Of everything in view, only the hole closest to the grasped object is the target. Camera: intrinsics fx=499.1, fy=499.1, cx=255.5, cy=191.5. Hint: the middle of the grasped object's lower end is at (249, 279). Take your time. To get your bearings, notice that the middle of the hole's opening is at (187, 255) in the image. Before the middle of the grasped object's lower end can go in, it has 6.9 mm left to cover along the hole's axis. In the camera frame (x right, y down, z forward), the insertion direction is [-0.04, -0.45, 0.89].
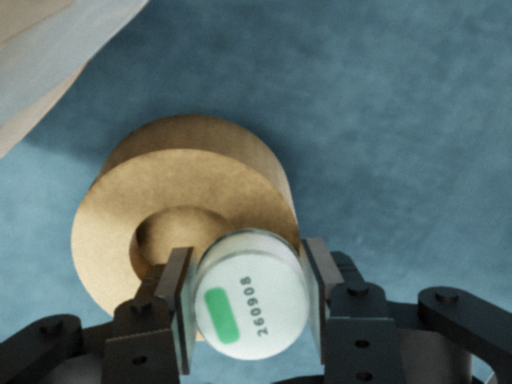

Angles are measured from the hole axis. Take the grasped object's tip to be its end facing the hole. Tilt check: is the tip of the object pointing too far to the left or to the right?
right
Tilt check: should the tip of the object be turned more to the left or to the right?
left
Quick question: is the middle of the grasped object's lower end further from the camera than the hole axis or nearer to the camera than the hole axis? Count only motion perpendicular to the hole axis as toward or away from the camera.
Further
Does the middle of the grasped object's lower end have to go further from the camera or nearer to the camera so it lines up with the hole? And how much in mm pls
Nearer, 3.4 mm
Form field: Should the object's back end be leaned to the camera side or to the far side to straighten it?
The back end should be leaned 14.7° to the far side.
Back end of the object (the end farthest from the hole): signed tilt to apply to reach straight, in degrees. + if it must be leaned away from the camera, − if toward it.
14.7°
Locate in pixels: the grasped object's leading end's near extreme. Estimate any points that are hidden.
(253, 227)
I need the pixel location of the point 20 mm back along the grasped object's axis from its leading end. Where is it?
(250, 307)
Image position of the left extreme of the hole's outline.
(129, 253)
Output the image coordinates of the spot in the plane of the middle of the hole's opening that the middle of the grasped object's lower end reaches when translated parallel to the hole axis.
(249, 267)
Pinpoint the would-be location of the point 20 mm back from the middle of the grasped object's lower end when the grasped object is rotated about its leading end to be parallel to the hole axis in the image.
(251, 323)
